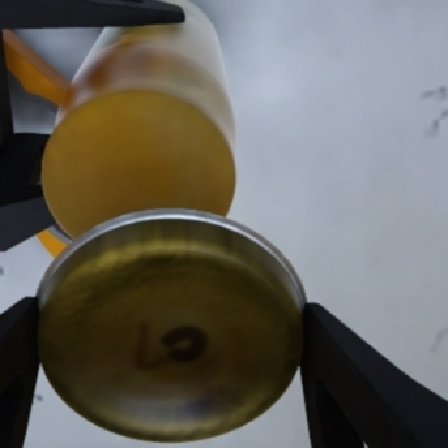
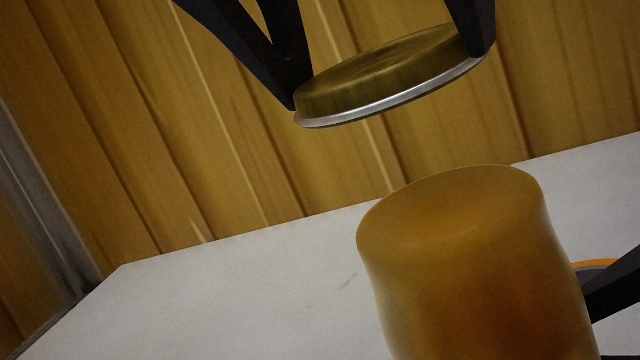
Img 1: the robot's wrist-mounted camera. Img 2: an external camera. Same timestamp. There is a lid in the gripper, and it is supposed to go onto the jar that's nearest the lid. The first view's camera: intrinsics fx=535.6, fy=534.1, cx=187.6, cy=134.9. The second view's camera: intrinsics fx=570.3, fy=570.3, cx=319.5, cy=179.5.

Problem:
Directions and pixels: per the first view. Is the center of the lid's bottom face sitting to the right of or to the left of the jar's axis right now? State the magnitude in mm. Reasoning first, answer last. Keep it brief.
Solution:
Leading end at [171, 320], jar at [137, 189]
Gap along the axis ≈ 30.8 mm
Pushed straight on, it lands at [174, 237]
Its miss has a component of 41.1 px to the right
Scale that way ≈ 3.77 px/mm
Offset = 41.1 / 3.77 = 10.9 mm
Answer: 10.9 mm right
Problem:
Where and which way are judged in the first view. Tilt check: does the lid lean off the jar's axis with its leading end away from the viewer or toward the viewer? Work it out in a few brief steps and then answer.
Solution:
If it were straight, the lid would be seen about 44° from end-on
It's seen about 42° from end-on
Its rear end leans 44 - 42 = 2° toward the viewer, so its leading end points away from the viewer
Answer: Away
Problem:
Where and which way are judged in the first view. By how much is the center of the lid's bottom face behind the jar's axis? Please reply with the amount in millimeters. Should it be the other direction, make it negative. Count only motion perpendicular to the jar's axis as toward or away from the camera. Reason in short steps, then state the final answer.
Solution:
The first view: leading end at [171, 320], jar at [137, 189]
The second view: leading end at [390, 87], jar at [439, 199]
Let g be the gap along the axis, d the offset away from the first view's camera, and s the offset to the right in the first view
s ≈ 10.9 mm
In the first view it looks 27.0 mm out along the axis: 0.51 g + 0.86 d - 0.07 s = 27.0
In the second view it looks 35.1 mm out along the axis: 0.93 g + 0.32 d + 0.18 s = 35.1
Solving: g = 30.8 mm, d = 14.0 mm
Answer: 14.0
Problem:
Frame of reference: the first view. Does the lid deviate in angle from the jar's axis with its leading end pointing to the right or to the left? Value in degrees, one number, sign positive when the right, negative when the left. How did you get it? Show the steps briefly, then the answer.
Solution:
Leading end at [171, 320]
10 mm back along its center line: [170, 355]
If it were straight, that would be at [170, 356]
The difference has a component of 0.5 px to the right
At about 4.95 px/mm, that's 0.5 / 4.95 = 0.1 mm
Its rear end leans asin(0.1 / 10) = 1° that way, so its leading end points to the left
Answer: -1
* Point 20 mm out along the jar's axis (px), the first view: [130, 234]
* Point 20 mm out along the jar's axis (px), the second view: [416, 133]
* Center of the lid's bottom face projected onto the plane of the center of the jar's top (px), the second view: [423, 182]
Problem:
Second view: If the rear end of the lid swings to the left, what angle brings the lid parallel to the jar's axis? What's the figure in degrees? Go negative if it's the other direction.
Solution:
-1
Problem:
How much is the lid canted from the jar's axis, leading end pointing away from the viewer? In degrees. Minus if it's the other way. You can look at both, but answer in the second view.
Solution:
1
